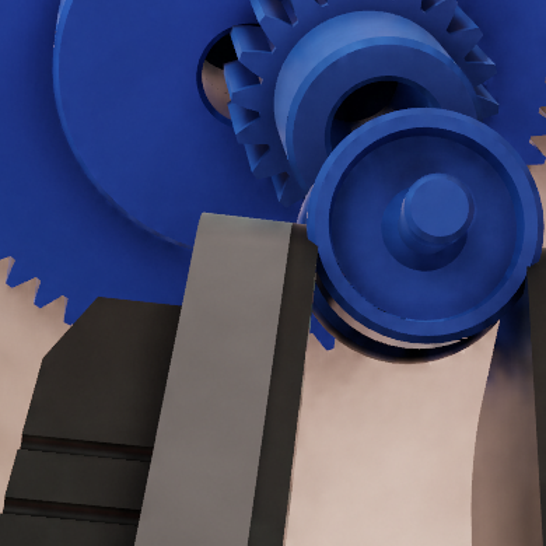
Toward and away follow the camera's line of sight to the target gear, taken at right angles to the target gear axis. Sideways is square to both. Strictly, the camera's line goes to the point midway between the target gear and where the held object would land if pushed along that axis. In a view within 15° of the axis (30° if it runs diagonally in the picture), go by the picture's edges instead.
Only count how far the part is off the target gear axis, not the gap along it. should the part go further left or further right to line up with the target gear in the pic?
further right
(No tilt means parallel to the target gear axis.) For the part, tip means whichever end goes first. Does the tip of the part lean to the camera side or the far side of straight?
It leans to the far side, by 24.7°.
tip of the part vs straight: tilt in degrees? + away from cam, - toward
+24.7°
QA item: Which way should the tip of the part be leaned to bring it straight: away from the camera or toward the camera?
The tip should be leaned 24.7° toward the camera.
